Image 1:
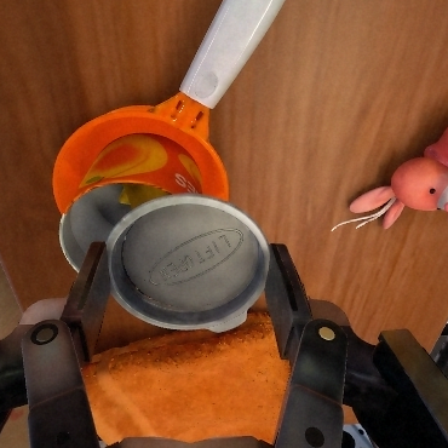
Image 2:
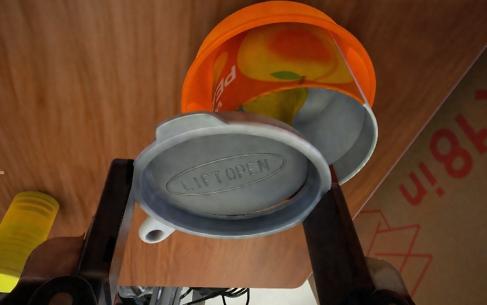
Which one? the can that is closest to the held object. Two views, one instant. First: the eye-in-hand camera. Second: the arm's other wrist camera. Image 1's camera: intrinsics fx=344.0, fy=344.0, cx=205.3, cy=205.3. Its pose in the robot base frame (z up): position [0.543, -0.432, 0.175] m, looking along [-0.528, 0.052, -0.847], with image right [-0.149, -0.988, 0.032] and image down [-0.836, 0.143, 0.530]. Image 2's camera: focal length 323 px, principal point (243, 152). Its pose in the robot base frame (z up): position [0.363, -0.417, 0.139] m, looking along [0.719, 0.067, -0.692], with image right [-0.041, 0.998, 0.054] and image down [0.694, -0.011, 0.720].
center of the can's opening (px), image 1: (133, 244)
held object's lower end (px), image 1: (188, 256)
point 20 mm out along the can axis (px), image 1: (126, 275)
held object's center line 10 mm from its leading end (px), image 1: (188, 272)
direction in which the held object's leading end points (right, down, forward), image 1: [-0.04, -0.47, 0.88]
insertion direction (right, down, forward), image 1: [-0.03, -0.53, 0.85]
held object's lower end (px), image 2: (231, 173)
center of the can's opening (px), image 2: (293, 152)
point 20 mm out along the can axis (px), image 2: (302, 194)
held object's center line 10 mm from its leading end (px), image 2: (231, 197)
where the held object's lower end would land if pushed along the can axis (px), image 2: (230, 150)
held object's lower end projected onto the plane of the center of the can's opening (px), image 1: (188, 239)

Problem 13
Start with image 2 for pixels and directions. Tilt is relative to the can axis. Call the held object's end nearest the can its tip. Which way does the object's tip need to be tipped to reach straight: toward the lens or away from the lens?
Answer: Away from the lens, by 3°.

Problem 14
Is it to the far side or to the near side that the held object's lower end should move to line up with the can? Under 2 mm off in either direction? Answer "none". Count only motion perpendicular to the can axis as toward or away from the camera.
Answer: far side

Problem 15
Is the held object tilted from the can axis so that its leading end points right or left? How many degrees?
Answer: right, 1°

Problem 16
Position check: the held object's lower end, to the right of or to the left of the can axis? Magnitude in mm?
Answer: left, 24 mm

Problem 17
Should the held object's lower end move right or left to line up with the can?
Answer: right

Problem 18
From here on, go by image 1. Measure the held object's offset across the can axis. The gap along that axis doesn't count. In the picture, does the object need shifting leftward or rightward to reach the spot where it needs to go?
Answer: It needs shifting leftward.

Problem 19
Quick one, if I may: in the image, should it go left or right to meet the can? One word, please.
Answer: left
